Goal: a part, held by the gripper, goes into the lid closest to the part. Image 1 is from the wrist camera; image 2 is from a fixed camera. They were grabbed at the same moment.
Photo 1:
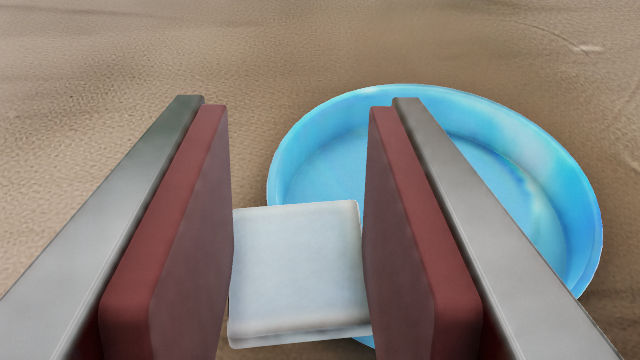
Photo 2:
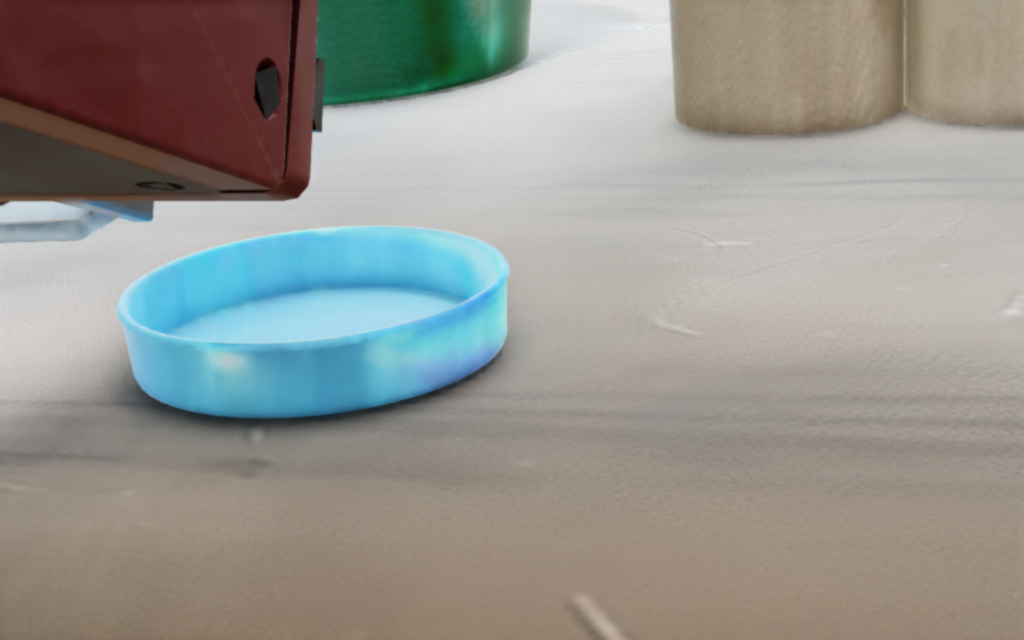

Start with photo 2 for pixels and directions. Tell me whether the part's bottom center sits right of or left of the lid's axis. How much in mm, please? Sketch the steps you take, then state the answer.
Bottom at (55, 223), lid at (314, 278)
Gap along the axis ≈ 19.4 mm
Pushed straight in, it lands at (76, 340)
Its miss has a component of 244.6 px left
Scale that way ≈ 6.13 px/mm
Offset = 244.6 / 6.13 = 39.9 mm
So: left, 39.9 mm
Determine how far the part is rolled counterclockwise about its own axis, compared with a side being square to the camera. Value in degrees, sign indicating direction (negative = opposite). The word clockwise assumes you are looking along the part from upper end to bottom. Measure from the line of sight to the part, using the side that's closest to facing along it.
-30
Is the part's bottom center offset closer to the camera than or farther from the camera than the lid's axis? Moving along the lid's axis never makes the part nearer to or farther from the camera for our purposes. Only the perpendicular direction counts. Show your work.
Photo 2: bottom at (55, 223), lid at (314, 278)
Photo 1: bottom at (298, 273), lid at (431, 186)
Let g be the gap along the axis, d the offset away from photo 2's camera, and s the offset to the right in photo 2
s ≈ -39.9 mm
In photo 2 it looks 13.2 mm out along the axis: 0.96 g + 0.28 d + 0.02 s = 13.2
In photo 1 it looks -14.9 mm across the axis (right is positive): -0.74 d + 0.67 s = -14.9
Solving: g = 19.2 mm, d = -16.0 mm
So: closer
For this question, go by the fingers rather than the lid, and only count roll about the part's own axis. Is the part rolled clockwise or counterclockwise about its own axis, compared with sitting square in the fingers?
counterclockwise
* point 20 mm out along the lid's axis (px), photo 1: (450, 113)
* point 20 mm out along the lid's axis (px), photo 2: (300, 165)
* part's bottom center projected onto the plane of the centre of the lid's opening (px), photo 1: (299, 336)
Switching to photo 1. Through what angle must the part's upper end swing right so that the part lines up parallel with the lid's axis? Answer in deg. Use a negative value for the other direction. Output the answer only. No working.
0
